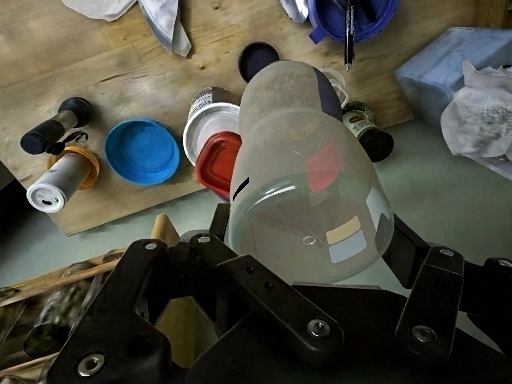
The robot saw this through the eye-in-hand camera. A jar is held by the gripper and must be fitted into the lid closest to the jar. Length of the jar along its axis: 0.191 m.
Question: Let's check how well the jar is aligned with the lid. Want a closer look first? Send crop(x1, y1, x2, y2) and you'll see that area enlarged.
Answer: crop(130, 20, 430, 320)
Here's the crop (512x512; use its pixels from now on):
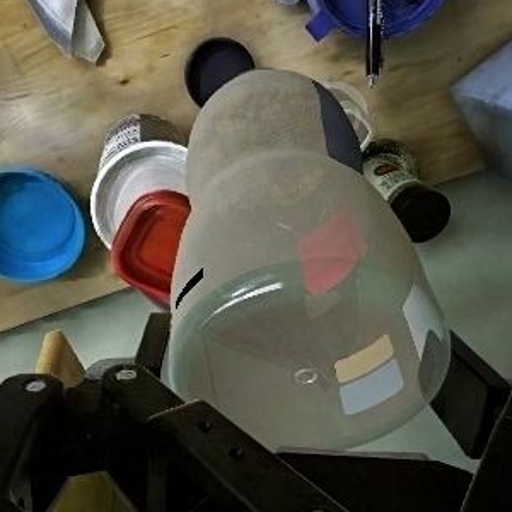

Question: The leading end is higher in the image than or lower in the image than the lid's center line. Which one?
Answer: Higher

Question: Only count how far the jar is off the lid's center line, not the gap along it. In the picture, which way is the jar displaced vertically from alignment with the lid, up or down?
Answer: Up

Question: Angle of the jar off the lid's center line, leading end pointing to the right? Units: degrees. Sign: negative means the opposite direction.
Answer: 8

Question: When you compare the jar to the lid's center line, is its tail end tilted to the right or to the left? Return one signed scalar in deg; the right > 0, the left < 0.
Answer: -8

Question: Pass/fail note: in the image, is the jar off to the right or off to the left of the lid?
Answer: Off to the left

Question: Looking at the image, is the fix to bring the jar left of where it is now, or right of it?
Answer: The fix is to bring it right.

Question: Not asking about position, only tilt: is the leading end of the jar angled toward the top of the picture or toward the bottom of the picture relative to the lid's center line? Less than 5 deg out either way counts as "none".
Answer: Up

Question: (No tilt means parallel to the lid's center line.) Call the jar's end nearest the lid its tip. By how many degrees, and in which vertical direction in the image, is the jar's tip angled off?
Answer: 11° up

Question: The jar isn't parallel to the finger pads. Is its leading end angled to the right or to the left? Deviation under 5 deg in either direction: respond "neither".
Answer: neither

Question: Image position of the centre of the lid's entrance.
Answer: (221, 77)

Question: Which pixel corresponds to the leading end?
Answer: (262, 119)

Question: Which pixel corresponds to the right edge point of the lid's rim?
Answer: (253, 77)

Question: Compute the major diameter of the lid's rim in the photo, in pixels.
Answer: 72 px

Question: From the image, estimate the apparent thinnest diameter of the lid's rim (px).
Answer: 65 px

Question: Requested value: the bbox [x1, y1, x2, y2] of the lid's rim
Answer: [188, 41, 253, 111]

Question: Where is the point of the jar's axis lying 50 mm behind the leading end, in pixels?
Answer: (269, 160)

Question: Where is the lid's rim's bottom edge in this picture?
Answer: (220, 112)

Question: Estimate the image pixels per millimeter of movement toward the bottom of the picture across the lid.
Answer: 1.2

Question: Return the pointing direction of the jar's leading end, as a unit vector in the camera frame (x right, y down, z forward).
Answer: [0.01, -0.67, 0.74]

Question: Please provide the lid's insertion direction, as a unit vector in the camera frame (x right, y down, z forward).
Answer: [-0.14, -0.51, 0.85]

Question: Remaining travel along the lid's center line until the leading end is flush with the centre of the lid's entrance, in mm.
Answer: Can't tell exactly from nearly end-on: roughly 153 to 203 mm. A side view would settle it.

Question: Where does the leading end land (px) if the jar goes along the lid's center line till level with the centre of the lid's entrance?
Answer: (215, 73)
